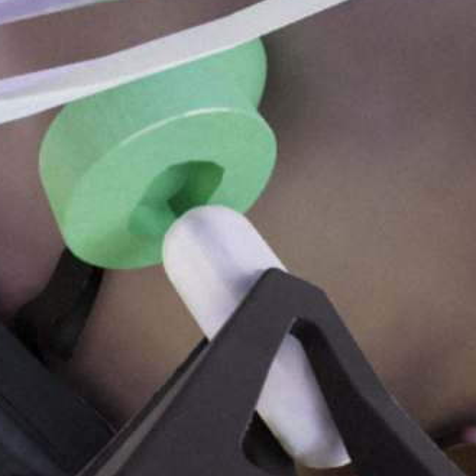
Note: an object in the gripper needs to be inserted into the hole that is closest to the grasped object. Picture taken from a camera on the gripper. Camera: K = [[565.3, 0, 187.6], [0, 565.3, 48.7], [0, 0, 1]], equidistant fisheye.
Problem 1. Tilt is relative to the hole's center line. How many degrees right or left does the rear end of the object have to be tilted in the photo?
4° left.
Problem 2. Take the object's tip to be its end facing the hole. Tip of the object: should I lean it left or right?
Right.
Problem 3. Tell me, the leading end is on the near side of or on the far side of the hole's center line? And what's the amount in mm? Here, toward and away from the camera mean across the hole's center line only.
2 mm to the near side
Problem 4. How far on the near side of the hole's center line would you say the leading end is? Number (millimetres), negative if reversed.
2
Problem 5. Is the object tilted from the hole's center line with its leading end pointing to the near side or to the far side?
Near side
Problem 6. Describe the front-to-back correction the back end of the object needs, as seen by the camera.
Leaning toward the camera
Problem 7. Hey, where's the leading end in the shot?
(187, 218)
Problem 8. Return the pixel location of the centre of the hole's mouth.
(176, 199)
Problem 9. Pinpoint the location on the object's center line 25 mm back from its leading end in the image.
(242, 298)
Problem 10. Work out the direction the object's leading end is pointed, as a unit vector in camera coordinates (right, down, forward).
[-0.50, -0.58, 0.64]
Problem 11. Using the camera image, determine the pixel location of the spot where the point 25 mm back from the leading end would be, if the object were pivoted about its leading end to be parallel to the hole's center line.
(235, 299)
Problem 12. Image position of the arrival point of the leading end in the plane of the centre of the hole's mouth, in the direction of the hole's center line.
(173, 195)
